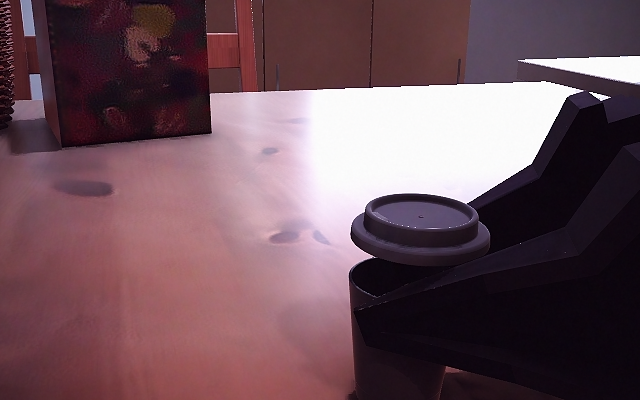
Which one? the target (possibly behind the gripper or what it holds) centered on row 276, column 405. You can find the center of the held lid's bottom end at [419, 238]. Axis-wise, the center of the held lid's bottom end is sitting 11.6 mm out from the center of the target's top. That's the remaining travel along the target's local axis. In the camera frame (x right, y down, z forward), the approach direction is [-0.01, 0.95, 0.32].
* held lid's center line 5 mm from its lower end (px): [420, 220]
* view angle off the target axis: 65.0°
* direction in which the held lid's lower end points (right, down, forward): [-0.03, 0.95, 0.32]
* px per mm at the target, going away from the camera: 1.6
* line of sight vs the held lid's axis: 68.7°
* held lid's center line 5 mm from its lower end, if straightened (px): [420, 220]
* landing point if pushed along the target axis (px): [416, 278]
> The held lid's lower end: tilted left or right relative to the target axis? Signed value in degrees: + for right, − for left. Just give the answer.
-0.8
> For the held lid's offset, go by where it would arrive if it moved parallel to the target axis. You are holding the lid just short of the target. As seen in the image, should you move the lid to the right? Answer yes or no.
No
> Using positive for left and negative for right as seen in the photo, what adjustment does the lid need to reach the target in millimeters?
+3.1 mm
